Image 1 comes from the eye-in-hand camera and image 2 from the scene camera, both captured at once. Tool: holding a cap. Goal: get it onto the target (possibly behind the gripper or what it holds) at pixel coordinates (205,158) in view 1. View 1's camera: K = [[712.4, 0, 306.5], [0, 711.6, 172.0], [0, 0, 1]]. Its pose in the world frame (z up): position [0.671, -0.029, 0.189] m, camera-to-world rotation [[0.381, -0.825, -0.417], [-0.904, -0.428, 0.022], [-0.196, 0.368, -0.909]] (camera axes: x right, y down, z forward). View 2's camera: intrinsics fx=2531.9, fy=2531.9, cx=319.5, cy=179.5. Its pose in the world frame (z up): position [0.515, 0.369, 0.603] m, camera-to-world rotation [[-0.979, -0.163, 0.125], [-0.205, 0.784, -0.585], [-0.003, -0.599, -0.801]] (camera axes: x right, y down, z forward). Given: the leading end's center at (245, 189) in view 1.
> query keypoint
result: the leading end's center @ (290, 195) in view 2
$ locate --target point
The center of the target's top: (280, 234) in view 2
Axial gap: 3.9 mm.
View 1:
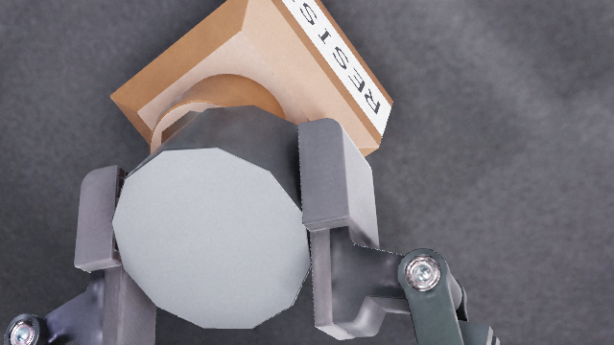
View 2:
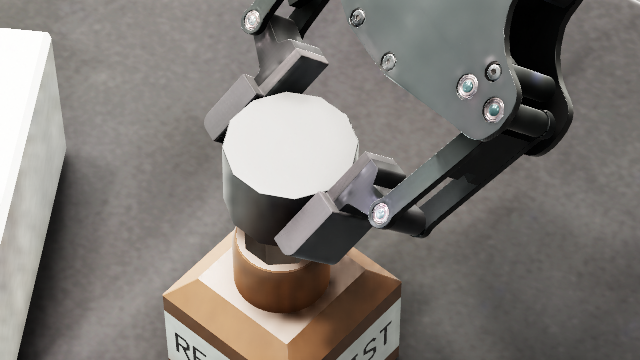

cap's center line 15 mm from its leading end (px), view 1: (222, 224)
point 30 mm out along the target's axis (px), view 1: (145, 224)
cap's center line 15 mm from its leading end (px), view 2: (290, 160)
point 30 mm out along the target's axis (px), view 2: (279, 165)
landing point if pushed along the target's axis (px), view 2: (290, 204)
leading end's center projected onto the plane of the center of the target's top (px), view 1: (251, 181)
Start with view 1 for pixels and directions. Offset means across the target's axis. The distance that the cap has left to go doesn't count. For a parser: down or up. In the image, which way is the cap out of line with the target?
down
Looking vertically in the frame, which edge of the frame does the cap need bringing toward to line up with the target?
The top edge
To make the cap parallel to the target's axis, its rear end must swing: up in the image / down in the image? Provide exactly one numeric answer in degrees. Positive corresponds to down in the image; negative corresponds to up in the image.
-1.1
